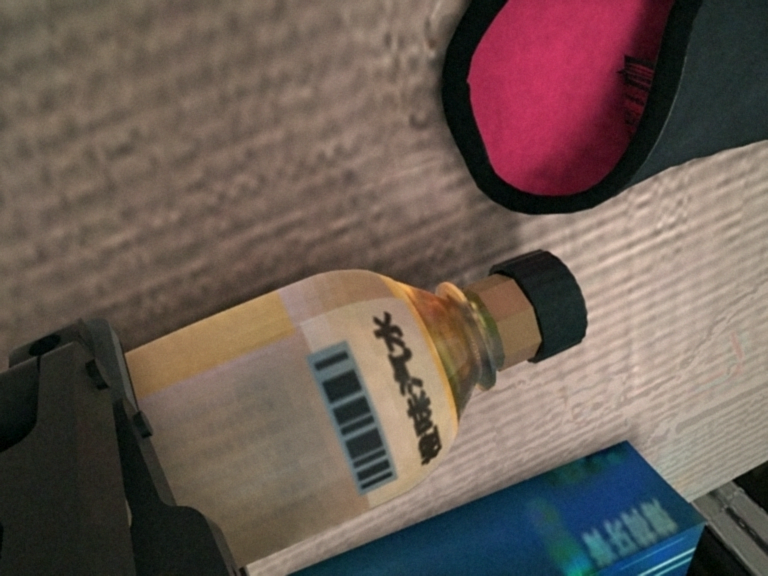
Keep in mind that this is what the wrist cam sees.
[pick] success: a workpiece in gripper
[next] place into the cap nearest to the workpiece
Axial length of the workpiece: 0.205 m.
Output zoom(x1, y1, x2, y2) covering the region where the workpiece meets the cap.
zoom(190, 116, 650, 576)
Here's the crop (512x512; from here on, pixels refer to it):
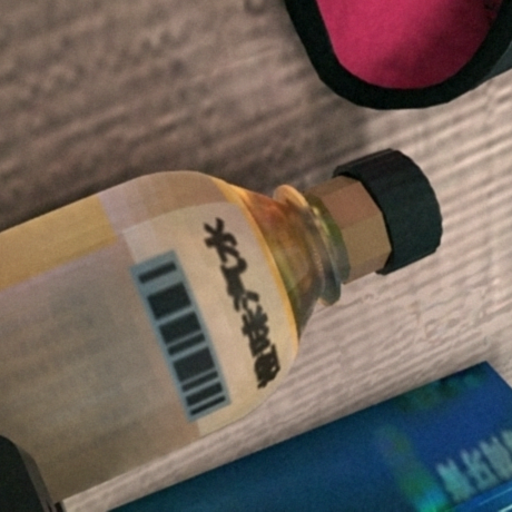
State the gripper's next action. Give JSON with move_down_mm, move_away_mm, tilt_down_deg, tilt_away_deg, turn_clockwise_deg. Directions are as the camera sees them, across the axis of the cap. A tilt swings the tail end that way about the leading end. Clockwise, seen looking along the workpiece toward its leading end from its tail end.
{"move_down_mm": -0.3, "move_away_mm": 2.4, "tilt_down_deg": -1, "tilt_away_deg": 1, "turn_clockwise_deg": 0}
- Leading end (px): (361, 221)
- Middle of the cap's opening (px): (360, 220)
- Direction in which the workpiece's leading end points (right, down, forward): [0.91, -0.36, 0.21]
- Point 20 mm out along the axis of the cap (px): (293, 247)
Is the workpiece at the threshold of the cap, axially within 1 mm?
Yes
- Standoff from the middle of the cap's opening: 0.8 mm
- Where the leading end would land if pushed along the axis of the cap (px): (364, 220)
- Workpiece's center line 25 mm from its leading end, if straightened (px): (275, 255)
